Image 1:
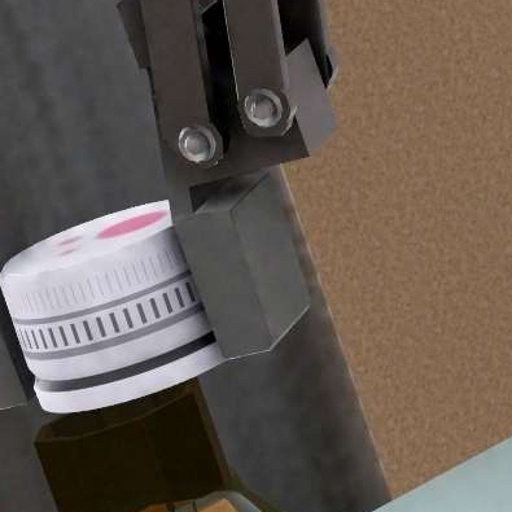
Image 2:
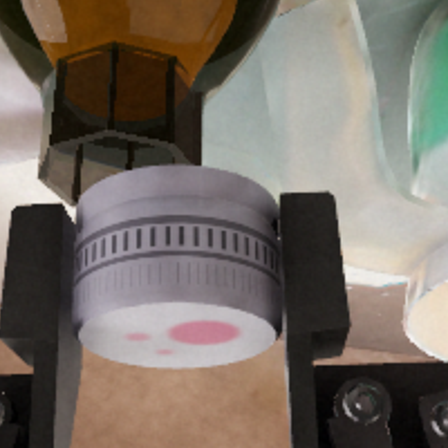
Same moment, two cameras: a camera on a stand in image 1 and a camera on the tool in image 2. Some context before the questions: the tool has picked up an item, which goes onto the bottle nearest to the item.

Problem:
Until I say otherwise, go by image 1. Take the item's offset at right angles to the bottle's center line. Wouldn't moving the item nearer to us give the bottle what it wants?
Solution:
No

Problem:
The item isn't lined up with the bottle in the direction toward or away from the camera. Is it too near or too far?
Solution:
Too near

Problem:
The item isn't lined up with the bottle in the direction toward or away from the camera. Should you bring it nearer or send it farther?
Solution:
Farther

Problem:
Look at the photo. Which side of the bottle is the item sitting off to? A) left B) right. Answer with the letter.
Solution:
B

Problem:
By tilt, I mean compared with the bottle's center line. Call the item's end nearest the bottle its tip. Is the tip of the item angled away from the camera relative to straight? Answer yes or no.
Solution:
yes

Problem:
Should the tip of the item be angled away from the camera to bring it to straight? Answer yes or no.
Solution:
no

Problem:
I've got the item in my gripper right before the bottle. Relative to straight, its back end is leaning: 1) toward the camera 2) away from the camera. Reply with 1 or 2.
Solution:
1
